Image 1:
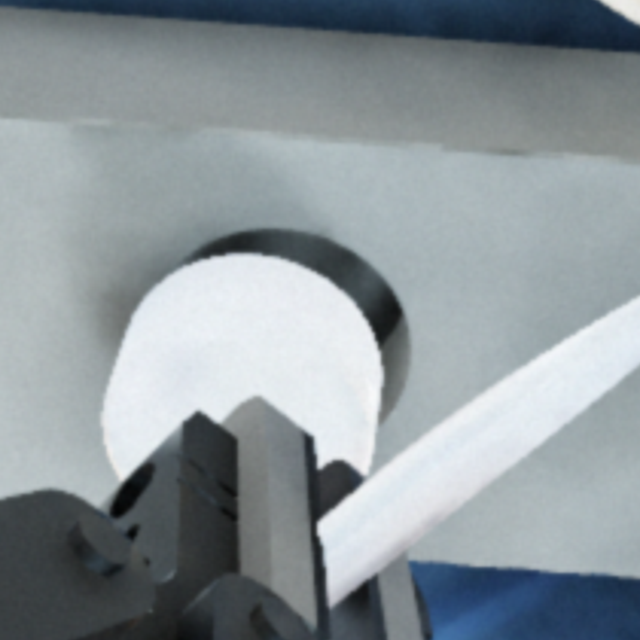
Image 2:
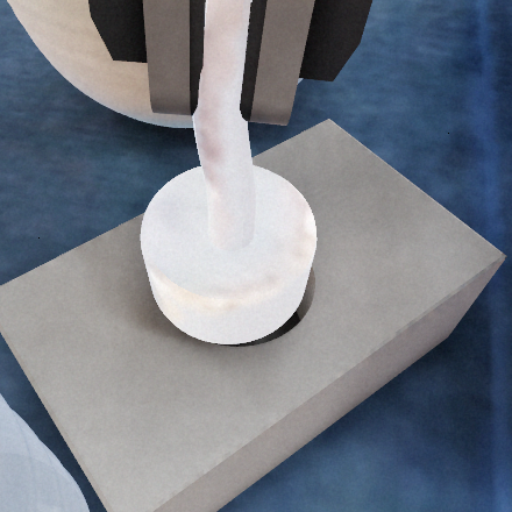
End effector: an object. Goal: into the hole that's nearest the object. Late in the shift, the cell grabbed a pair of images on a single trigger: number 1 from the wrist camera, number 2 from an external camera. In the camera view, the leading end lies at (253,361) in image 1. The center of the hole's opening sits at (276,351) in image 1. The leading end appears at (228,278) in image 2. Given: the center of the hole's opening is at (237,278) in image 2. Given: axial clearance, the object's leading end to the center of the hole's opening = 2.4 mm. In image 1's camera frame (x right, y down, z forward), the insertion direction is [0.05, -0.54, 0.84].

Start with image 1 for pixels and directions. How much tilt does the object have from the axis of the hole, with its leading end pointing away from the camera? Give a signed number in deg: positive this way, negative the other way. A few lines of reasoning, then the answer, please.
Leading end at (253,361)
10 mm back along its center line: (243,408)
If it were straight, that would be at (248,403)
The difference has a component of 5.8 px away from the camera
At about 7.51 px/mm, that's 5.8 / 7.51 = 0.8 mm
Its tail end leans asin(0.8 / 10) = 5° that way, so its leading end points towards the camera
Answer: -5
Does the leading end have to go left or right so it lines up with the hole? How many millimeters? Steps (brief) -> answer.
Leading end at (253,361), hole at (276,351)
Gap along the axis ≈ 2.4 mm
Pushed straight in, it lands at (255,351)
Its miss has a component of 20.7 px left
Scale that way ≈ 8.32 px/mm
Offset = 20.7 / 8.32 = 2.5 mm
Answer: 2.5 mm right
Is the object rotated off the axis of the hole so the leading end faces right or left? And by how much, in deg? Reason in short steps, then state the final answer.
Leading end at (253,361)
10 mm back along its center line: (243,408)
If it were straight, that would be at (248,403)
The difference has a component of 4.3 px left
At about 8.69 px/mm, that's 4.3 / 8.69 = 0.5 mm
Its tail end leans asin(0.5 / 10) = 3° that way, so its leading end points right
Answer: 3 degrees right
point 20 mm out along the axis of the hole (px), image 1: (266,437)
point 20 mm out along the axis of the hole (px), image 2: (239,209)
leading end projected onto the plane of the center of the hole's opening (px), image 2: (228,285)
